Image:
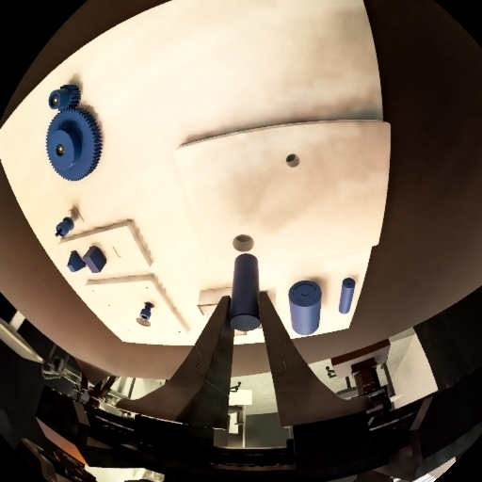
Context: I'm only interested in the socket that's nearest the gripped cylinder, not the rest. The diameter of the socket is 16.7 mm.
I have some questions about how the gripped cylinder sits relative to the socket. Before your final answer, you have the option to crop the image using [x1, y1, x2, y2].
[160, 190, 330, 360]
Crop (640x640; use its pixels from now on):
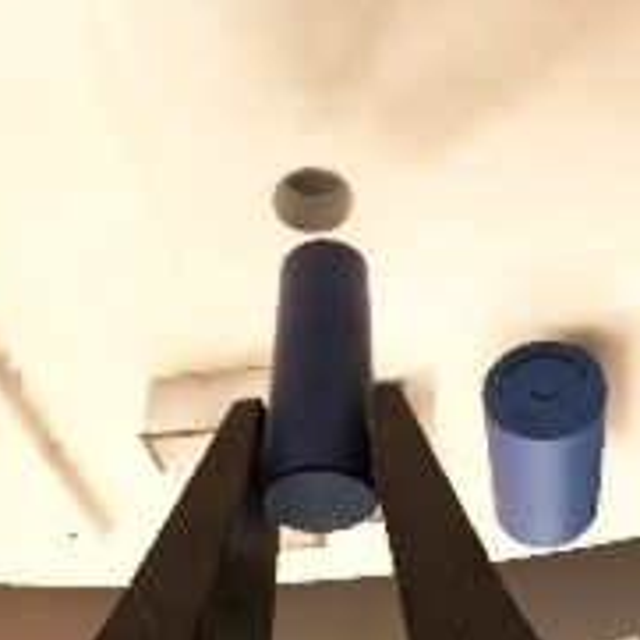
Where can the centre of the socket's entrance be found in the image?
[312, 201]
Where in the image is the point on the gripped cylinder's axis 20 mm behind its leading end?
[322, 352]
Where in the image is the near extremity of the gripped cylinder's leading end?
[325, 236]
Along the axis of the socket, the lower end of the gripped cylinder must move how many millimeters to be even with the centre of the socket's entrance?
26 mm
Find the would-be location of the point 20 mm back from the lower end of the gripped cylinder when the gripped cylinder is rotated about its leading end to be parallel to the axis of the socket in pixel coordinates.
[323, 355]
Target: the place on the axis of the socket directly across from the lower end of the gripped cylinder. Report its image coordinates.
[310, 287]
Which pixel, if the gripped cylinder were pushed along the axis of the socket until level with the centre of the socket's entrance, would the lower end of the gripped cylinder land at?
[324, 187]
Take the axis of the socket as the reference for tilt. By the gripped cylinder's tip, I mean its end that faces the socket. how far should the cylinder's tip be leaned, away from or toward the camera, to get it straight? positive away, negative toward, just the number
-2.0°
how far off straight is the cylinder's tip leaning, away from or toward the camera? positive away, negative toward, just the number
+2.0°
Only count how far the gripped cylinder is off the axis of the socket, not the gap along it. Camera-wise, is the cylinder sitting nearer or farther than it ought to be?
nearer
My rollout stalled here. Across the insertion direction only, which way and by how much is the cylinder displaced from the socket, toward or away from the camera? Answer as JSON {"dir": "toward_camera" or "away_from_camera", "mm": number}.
{"dir": "toward_camera", "mm": 4}
